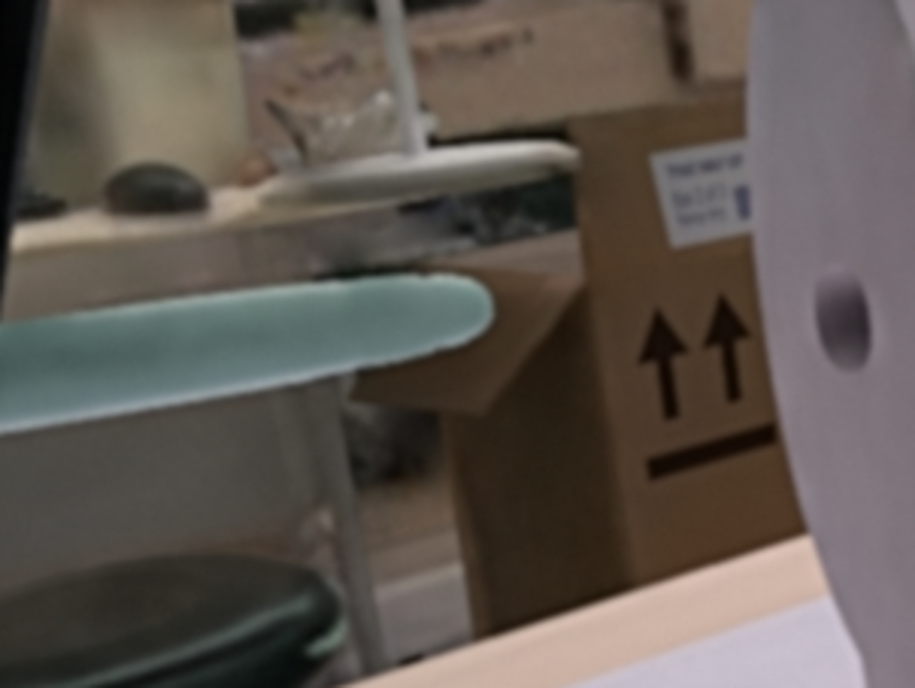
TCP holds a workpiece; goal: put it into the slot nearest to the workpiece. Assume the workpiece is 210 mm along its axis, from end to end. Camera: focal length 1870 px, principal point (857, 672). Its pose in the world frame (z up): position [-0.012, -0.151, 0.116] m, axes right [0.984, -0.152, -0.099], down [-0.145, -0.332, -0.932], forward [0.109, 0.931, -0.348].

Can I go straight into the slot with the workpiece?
Not yet. Move the workpiece 5.3 mm toward the bottom of the picture and 1.2 mm further from the camera. Then push it straight in.

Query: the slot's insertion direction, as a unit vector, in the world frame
[0.99, 0.12, 0.00]

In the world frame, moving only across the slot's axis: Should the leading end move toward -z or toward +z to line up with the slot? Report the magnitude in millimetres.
-z, 5.5 mm

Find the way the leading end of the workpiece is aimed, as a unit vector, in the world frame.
[0.99, 0.11, 0.01]

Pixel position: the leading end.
(491, 303)

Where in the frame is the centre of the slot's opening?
(841, 319)

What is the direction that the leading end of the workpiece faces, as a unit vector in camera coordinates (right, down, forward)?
[0.96, -0.19, 0.20]

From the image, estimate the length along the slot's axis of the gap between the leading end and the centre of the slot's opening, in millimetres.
29.3 mm

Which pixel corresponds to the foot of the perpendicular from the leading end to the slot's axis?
(502, 369)

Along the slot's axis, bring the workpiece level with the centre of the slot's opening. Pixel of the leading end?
(835, 255)
